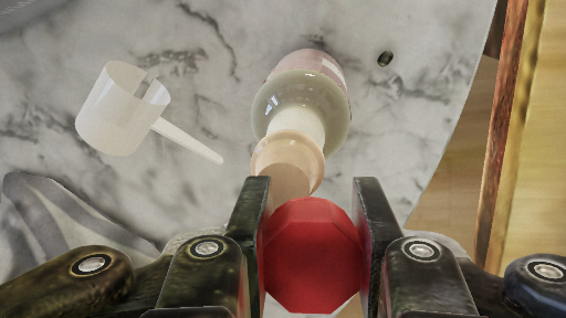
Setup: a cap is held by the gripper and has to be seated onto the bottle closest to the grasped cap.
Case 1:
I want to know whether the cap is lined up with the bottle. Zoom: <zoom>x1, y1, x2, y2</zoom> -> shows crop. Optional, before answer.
<zoom>230, 88, 460, 318</zoom>
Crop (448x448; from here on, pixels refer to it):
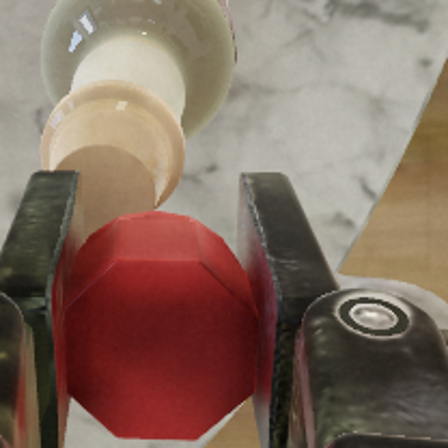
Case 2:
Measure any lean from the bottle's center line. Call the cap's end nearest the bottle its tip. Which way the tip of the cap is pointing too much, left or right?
It points too much to the left.
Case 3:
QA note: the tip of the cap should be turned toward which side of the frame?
Right
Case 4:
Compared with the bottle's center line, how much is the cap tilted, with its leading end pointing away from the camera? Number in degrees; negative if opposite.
5
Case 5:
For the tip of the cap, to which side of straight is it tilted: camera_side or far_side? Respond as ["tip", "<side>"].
["tip", "far_side"]
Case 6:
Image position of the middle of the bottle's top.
(101, 196)
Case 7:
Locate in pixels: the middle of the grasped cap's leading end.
(155, 296)
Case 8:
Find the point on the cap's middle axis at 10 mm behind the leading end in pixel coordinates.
(156, 333)
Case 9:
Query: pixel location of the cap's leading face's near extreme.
(170, 210)
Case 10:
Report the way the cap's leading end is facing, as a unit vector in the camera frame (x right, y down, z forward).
[0.04, -0.27, 0.96]
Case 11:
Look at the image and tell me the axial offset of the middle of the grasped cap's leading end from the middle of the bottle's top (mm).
27.7
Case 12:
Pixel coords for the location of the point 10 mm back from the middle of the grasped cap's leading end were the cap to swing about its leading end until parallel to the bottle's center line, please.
(151, 338)
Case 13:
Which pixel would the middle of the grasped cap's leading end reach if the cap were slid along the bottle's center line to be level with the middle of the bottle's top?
(162, 208)
